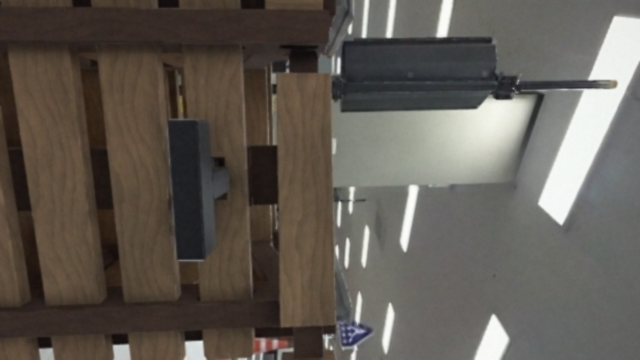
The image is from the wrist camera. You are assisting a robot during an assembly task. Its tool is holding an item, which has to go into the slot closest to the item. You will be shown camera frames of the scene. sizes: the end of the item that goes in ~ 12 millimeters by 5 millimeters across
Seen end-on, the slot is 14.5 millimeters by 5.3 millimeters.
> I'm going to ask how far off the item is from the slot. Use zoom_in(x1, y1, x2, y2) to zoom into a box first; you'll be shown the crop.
zoom_in(240, 0, 390, 150)
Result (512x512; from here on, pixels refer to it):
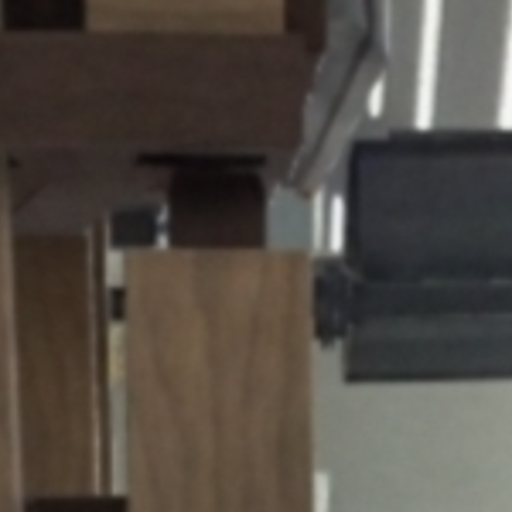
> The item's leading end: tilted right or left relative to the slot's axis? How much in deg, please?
0.0°
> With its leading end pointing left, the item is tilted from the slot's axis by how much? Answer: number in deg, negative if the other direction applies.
0.0
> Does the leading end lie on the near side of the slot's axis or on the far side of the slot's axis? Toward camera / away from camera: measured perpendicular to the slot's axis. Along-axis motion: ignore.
Far side
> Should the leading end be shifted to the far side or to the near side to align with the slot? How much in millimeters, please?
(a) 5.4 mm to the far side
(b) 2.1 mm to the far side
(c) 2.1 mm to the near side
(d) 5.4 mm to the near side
d
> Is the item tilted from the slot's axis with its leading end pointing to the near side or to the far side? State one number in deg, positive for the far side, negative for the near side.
+10.7
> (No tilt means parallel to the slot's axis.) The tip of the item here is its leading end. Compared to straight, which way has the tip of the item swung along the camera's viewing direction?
Away from the camera
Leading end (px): (215, 176)
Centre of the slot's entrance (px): (198, 160)
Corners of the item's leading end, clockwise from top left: (168, 169), (263, 170), (261, 184), (169, 183)
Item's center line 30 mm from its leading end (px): (219, 422)
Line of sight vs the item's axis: 68.2°
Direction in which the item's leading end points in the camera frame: [-0.02, -1.00, 0.02]
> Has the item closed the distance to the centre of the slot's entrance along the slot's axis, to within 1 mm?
Yes
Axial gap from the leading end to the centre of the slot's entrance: 0.7 mm
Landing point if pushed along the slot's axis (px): (215, 170)
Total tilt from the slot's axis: 10.7°
